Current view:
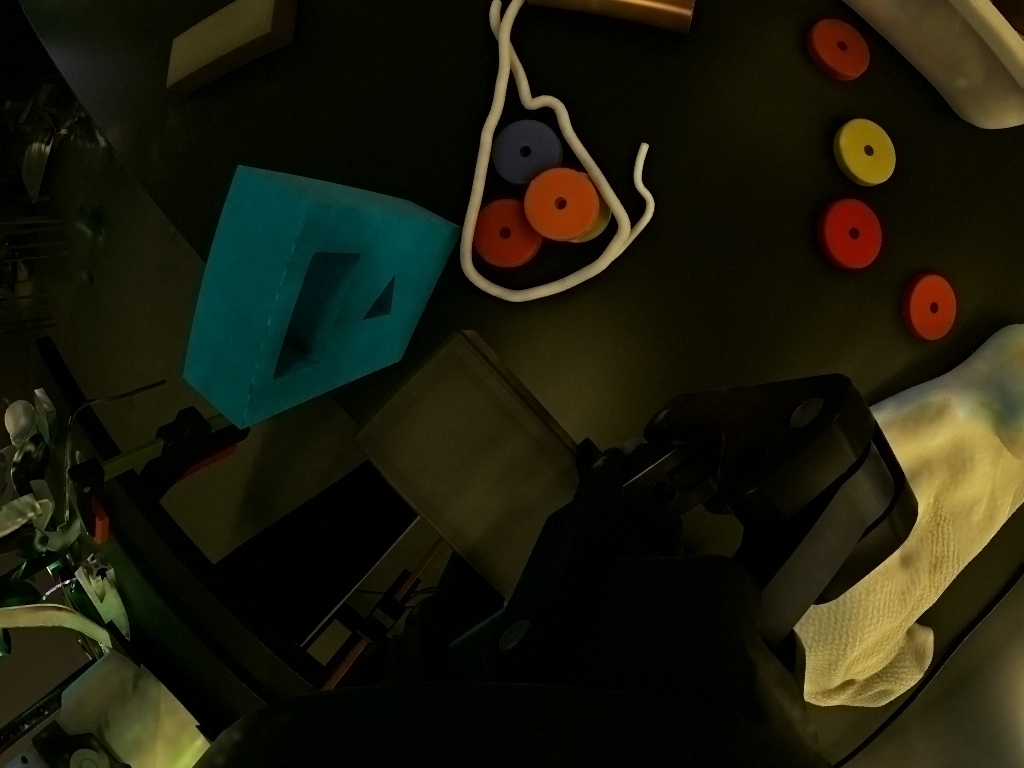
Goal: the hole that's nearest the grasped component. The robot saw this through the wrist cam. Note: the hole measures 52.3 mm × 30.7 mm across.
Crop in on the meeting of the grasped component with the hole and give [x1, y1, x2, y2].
[210, 40, 750, 580]
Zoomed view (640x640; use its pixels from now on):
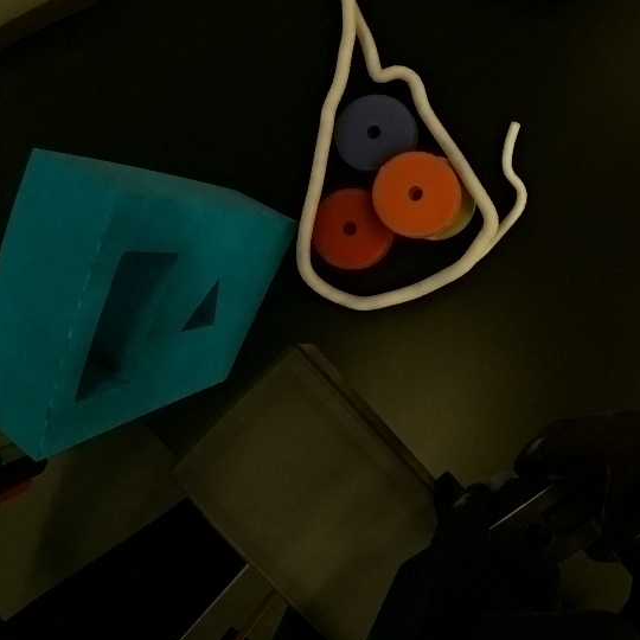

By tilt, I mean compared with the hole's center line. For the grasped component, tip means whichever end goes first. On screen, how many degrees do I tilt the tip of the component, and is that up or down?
16°, down

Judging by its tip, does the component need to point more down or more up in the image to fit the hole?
down

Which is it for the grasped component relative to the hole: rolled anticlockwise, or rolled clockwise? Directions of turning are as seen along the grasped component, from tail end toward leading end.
Clockwise

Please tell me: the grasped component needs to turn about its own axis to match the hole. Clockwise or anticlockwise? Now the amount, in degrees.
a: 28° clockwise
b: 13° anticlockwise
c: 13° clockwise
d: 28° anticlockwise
b
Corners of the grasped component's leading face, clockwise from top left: (161, 467), (292, 339), (311, 341), (199, 448)
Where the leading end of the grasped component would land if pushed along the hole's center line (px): (115, 319)

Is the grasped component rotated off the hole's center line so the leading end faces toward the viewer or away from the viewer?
Toward

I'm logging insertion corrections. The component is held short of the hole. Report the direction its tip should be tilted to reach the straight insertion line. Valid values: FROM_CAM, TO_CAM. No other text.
FROM_CAM
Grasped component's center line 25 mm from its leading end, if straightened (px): (313, 447)

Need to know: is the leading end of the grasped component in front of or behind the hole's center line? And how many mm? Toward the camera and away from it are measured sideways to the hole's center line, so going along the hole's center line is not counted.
7.3 mm in front

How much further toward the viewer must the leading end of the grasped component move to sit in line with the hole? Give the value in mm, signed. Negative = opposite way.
-7.3
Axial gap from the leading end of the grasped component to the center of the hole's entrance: 48.7 mm
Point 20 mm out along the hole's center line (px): (171, 356)
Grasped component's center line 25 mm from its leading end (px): (298, 466)
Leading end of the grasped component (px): (239, 400)
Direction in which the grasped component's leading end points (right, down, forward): [-0.67, -0.74, -0.02]
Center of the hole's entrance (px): (125, 325)
